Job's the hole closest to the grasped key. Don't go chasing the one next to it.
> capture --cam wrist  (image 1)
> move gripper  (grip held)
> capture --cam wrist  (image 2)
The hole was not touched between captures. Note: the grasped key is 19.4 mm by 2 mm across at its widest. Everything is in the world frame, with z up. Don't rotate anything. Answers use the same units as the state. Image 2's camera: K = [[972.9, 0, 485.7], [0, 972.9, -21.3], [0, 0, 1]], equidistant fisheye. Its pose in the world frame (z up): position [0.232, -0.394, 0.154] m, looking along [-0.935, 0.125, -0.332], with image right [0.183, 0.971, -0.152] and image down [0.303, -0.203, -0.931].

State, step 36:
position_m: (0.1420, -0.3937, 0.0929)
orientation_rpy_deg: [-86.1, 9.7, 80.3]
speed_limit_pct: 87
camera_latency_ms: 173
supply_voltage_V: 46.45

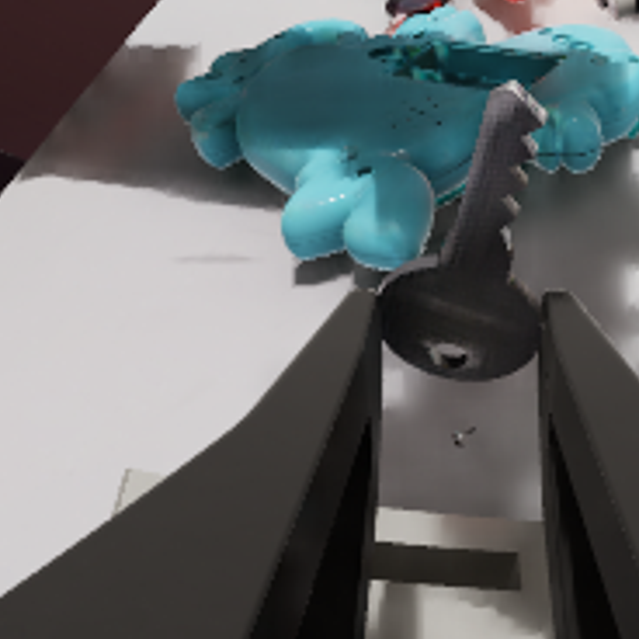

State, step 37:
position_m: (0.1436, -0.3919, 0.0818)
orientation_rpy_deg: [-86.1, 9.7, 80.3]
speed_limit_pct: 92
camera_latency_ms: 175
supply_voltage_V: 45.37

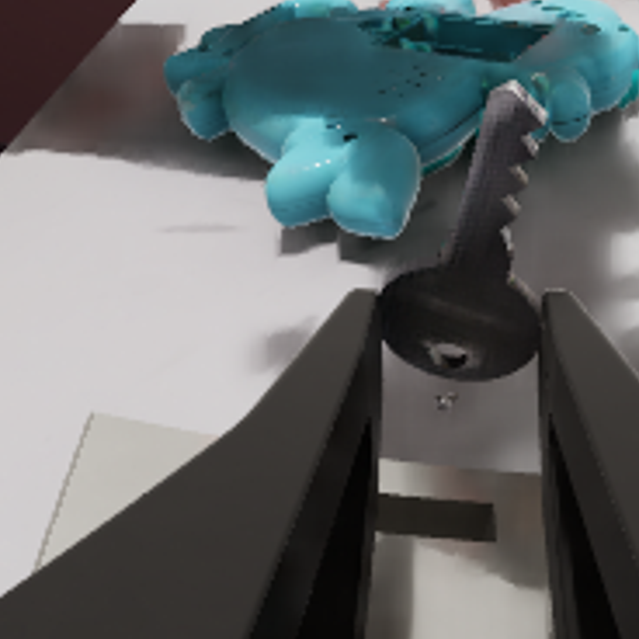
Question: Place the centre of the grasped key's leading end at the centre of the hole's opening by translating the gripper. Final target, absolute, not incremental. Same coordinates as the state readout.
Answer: (0.1407, -0.4018, 0.0535)
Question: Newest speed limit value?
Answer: 92%
